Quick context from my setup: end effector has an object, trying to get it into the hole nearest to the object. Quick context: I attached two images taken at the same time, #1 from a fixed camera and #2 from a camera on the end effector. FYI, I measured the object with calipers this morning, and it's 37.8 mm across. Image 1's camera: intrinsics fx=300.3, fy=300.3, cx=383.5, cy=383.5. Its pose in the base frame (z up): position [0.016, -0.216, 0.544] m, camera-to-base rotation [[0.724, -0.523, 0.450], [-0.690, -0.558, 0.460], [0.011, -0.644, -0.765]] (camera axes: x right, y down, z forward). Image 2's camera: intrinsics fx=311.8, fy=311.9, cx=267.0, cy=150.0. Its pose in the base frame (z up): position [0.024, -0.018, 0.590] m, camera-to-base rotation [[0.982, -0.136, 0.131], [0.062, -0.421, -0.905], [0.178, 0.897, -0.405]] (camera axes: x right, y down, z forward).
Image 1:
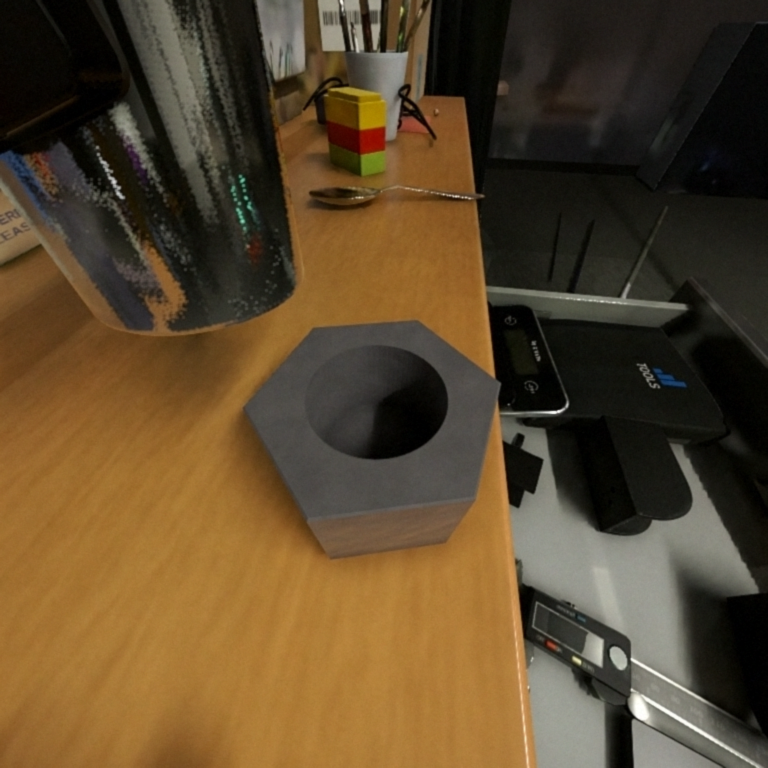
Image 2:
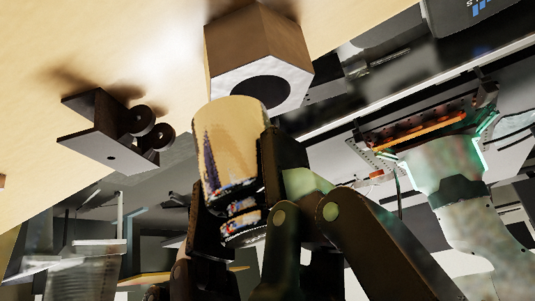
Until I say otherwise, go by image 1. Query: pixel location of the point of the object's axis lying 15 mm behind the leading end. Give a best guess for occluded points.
[175, 200]
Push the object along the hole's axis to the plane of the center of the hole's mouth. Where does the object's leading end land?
[256, 382]
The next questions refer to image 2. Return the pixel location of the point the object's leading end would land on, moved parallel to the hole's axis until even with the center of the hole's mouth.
[222, 71]
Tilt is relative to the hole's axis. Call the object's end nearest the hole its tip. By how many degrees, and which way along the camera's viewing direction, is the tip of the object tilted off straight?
5° away from the camera
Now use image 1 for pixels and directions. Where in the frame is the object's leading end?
[210, 285]
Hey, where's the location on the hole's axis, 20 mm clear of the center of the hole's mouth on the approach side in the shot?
[375, 337]
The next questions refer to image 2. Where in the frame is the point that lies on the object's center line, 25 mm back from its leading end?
[240, 163]
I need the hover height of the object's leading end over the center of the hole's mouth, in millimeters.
30
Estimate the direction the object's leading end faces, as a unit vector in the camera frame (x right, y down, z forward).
[-0.26, -0.84, 0.47]
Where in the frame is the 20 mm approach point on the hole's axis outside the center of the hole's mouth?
[265, 122]
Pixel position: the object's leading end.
[229, 119]
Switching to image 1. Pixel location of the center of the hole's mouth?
[376, 393]
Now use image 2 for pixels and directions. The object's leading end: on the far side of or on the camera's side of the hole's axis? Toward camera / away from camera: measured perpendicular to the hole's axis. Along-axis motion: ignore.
camera's side
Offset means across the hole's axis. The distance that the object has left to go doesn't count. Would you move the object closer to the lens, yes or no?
No
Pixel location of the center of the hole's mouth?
[260, 95]
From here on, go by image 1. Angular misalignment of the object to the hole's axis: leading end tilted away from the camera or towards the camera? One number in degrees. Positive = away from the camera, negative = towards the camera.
-7
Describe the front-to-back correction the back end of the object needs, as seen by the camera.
Leaning toward the camera
